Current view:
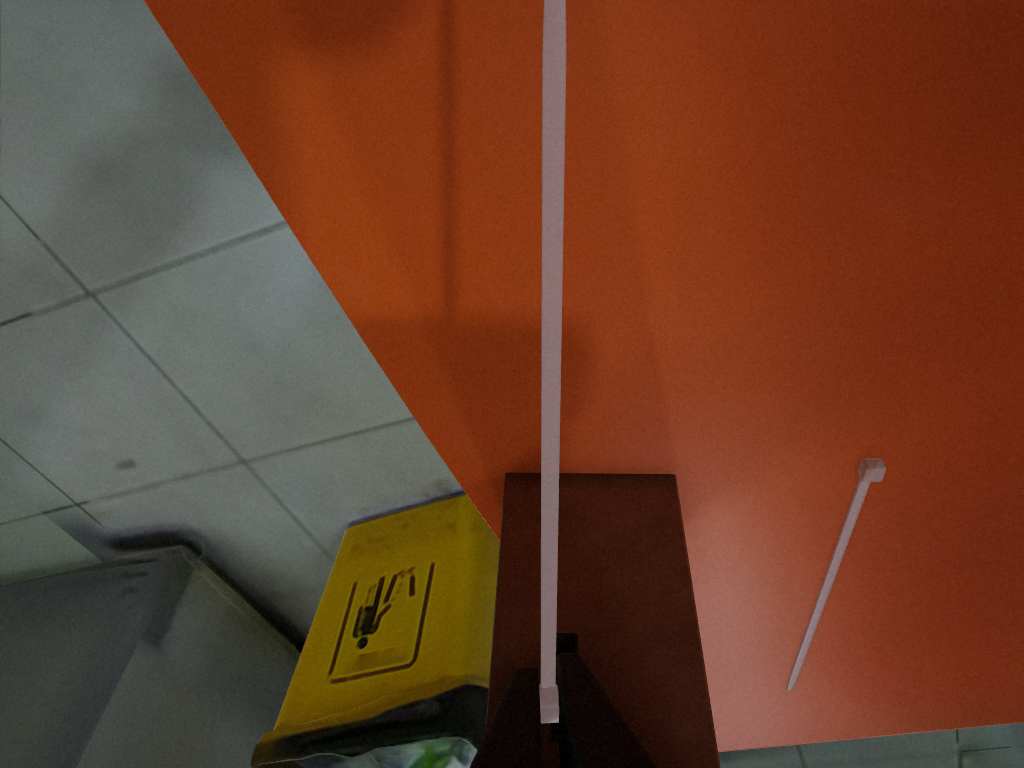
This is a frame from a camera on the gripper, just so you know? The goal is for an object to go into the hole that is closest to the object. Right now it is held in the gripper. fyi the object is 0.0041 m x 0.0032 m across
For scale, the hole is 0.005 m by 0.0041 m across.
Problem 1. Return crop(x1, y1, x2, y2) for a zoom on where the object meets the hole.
crop(420, 468, 720, 768)
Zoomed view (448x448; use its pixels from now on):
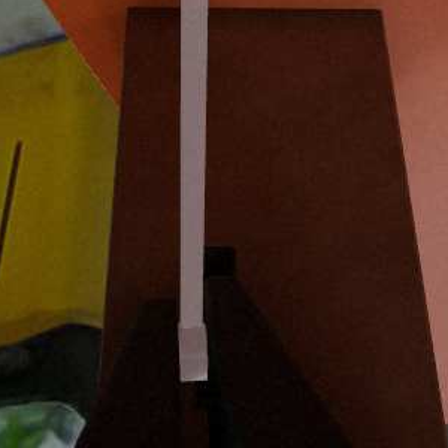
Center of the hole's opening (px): (214, 390)
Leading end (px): (191, 370)
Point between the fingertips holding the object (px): (191, 341)
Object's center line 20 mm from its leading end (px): (193, 223)
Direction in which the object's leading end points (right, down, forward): [0.02, 0.87, 0.49]
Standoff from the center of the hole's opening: 11 mm
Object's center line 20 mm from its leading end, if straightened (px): (189, 264)
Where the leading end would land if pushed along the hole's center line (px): (192, 419)
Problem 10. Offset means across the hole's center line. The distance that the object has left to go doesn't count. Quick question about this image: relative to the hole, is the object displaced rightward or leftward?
It's displaced leftward.
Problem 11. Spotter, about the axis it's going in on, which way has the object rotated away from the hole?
Counterclockwise
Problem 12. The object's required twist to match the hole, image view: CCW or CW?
CW
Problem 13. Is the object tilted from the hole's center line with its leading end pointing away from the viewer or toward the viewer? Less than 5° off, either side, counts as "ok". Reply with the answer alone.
Toward
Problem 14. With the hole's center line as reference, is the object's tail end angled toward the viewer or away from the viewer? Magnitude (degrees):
12° away
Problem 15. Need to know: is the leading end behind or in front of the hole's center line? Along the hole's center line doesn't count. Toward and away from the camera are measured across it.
In front
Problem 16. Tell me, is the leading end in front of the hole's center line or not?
Yes
